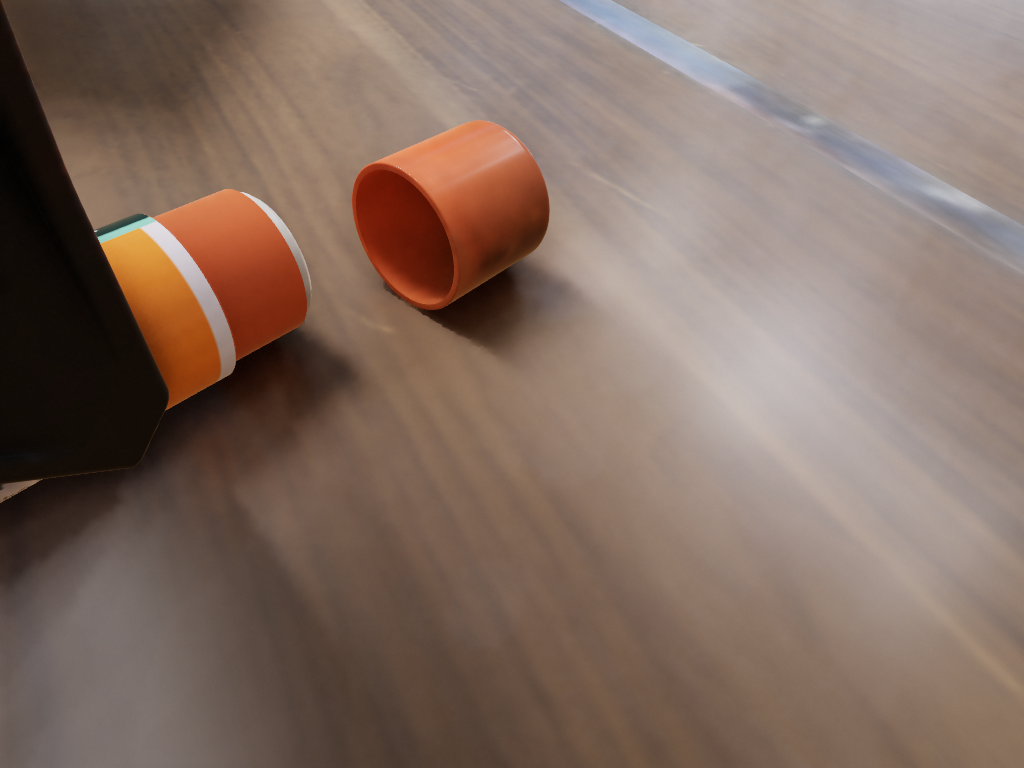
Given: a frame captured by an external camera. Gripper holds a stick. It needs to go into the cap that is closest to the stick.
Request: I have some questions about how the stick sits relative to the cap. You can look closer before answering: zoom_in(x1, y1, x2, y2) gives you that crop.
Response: zoom_in(100, 0, 550, 450)
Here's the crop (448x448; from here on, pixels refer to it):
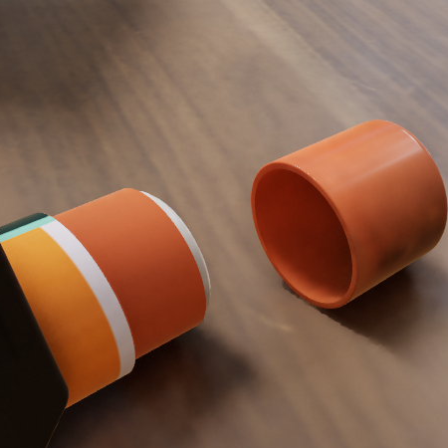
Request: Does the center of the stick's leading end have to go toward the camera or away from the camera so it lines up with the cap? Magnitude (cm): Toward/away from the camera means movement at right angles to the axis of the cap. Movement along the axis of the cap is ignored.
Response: Toward, 0.91 cm
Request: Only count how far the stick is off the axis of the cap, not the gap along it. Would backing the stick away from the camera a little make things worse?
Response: Yes
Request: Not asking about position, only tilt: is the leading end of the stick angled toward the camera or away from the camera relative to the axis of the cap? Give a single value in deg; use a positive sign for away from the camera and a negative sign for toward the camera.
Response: 1
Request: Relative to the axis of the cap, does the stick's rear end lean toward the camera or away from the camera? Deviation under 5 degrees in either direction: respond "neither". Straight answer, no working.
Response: neither
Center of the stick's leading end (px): [170, 254]
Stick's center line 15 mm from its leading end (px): [90, 292]
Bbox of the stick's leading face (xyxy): [128, 189, 214, 315]
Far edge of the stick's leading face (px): [147, 268]
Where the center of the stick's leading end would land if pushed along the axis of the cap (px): [257, 213]
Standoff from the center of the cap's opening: 1.88 cm
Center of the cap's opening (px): [301, 238]
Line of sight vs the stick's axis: 65 degrees
